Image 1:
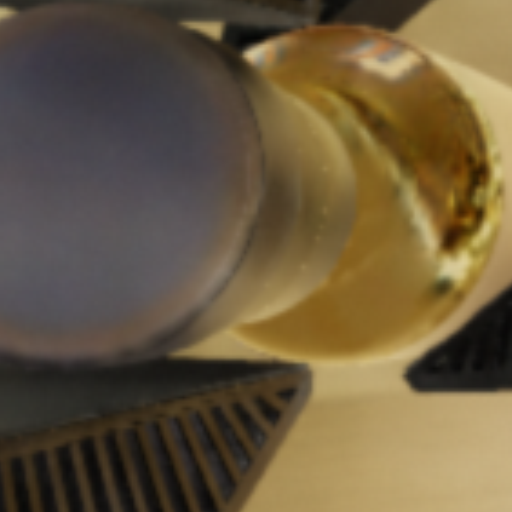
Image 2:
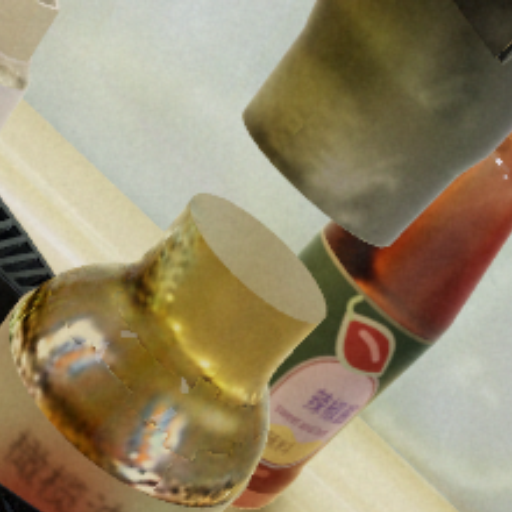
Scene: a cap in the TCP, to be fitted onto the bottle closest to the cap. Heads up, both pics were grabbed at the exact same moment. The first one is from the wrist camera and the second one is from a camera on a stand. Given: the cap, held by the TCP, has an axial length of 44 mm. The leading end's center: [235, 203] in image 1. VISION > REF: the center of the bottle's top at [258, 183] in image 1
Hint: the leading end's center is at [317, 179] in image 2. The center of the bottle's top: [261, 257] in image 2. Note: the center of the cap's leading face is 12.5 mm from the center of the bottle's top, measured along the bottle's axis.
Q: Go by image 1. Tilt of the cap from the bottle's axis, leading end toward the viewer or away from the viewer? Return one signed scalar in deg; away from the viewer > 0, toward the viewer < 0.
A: 1

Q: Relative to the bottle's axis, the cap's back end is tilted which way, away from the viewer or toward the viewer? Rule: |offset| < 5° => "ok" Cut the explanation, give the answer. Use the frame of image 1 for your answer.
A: ok

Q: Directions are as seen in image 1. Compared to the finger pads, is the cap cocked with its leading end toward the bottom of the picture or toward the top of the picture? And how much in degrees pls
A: down, 2°

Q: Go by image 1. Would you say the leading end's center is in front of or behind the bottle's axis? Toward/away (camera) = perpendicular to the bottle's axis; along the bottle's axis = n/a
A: in front

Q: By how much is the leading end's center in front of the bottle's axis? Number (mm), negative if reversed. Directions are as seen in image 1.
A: 2.0

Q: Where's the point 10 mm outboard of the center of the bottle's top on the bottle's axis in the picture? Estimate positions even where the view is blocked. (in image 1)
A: [229, 178]

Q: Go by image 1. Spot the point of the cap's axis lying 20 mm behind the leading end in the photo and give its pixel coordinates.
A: [171, 197]

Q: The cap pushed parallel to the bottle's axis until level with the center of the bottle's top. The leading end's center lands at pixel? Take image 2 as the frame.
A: [259, 246]

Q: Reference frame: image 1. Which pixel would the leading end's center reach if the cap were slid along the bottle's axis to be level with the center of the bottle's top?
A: [272, 207]

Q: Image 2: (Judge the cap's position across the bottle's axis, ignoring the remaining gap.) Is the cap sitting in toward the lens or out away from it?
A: out

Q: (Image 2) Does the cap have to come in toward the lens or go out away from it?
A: in
